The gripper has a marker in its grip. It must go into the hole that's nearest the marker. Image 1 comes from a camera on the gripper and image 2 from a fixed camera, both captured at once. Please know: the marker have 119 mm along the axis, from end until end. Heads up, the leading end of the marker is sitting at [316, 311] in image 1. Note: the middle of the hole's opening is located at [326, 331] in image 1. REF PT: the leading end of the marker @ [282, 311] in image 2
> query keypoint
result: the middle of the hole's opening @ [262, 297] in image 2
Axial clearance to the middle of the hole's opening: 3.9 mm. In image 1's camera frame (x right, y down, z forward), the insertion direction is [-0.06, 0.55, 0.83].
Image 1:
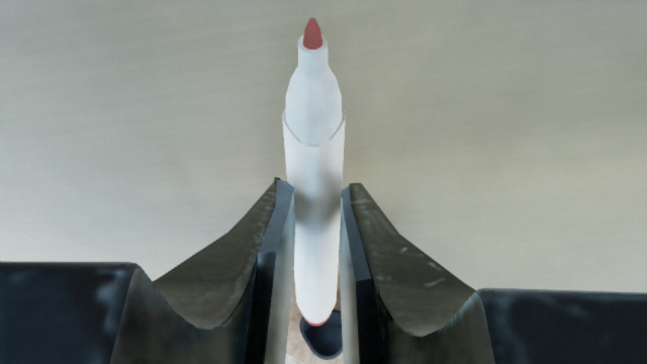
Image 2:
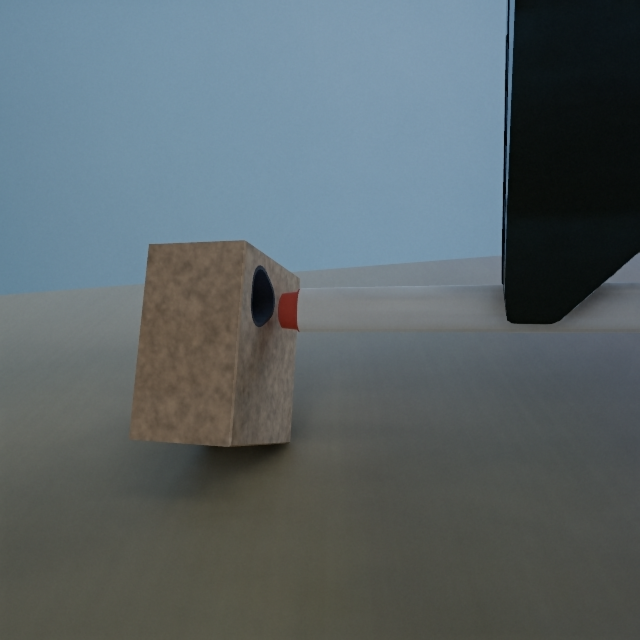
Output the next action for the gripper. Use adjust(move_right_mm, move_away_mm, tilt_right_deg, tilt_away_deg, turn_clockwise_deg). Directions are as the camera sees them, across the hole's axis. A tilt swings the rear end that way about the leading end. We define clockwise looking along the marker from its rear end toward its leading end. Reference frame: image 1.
adjust(4.1, -4.7, 3, 0, 0)
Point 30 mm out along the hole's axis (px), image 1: [333, 292]
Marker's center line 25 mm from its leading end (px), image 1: [316, 276]
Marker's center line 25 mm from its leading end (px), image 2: [368, 310]
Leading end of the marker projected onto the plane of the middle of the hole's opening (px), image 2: [269, 311]
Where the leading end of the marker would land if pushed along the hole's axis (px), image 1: [315, 315]

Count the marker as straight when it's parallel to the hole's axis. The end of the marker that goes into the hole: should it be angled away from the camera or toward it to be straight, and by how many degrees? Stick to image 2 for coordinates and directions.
Away from the camera, 3°

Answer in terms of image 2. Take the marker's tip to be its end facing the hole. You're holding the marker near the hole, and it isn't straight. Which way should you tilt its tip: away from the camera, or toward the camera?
away

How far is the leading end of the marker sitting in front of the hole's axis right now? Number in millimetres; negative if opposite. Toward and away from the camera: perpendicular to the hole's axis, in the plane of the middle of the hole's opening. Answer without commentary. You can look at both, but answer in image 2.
-4.9

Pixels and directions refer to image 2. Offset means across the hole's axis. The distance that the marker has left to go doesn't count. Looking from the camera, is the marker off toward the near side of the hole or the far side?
Far side
